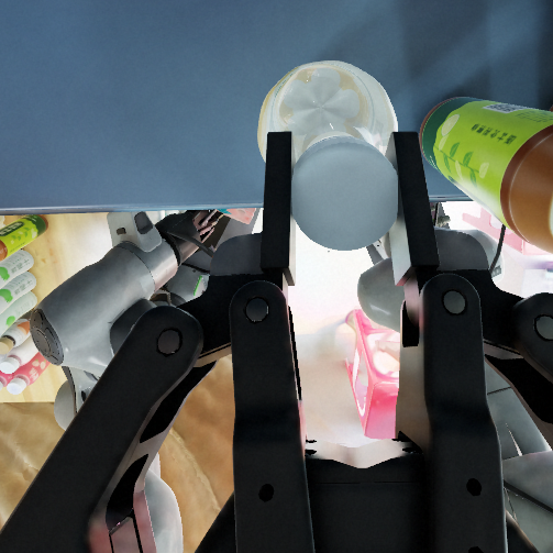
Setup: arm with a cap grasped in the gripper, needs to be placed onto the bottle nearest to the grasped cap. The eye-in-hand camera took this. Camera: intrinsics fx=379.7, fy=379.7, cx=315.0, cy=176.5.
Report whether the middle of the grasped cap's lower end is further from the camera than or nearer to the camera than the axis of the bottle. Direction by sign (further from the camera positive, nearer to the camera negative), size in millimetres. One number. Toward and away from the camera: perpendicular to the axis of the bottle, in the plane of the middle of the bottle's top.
2.9
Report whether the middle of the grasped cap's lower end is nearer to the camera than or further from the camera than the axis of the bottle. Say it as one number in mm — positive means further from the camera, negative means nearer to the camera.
2.9
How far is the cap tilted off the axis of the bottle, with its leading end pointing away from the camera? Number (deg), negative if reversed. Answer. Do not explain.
5
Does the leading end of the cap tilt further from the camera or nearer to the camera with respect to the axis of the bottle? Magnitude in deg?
further, 5 degrees
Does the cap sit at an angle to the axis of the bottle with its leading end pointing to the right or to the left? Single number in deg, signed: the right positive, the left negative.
-2
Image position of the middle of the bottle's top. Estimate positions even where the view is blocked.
(337, 172)
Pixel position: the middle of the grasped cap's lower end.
(341, 186)
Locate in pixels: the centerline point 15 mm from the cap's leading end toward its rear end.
(346, 199)
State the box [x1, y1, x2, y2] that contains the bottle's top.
[297, 132, 378, 209]
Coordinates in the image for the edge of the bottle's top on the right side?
(377, 163)
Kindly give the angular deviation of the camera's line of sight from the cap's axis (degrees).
14 degrees
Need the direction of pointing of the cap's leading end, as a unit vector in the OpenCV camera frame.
[-0.02, -0.21, 0.98]
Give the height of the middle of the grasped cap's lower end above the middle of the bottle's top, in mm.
4.6 mm
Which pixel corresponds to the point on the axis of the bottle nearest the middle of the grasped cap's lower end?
(338, 177)
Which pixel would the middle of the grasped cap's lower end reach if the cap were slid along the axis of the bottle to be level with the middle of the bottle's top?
(340, 181)
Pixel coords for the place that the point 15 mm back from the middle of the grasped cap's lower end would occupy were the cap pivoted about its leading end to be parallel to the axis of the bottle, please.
(345, 204)
